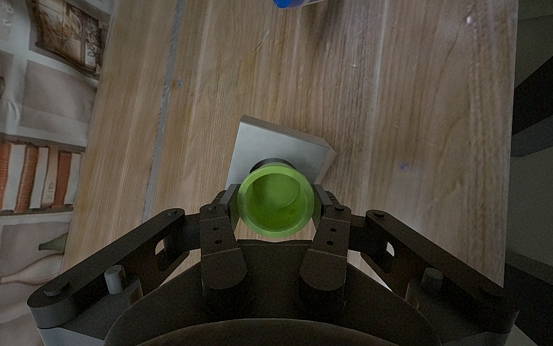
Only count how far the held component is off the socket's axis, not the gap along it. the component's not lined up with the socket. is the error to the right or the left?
to the right

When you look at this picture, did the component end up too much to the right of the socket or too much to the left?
right

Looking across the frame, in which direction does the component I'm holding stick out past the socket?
To the right.

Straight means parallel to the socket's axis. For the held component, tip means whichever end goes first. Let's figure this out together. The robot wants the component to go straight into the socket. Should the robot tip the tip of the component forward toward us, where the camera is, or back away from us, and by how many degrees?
Forward toward us, 9.7 degrees.
